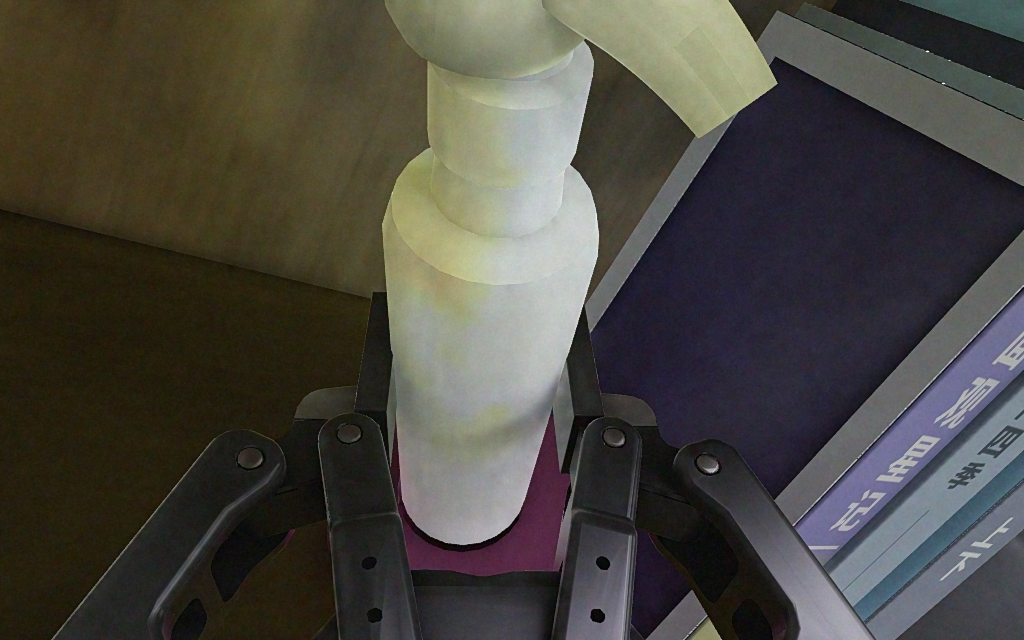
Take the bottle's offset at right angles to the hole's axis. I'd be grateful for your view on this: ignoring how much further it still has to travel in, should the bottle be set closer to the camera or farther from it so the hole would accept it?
closer
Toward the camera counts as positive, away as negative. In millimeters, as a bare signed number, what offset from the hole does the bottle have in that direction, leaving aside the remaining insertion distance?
-0.8
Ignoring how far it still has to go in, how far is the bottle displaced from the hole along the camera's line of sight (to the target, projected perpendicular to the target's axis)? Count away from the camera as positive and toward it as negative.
+0.8 mm
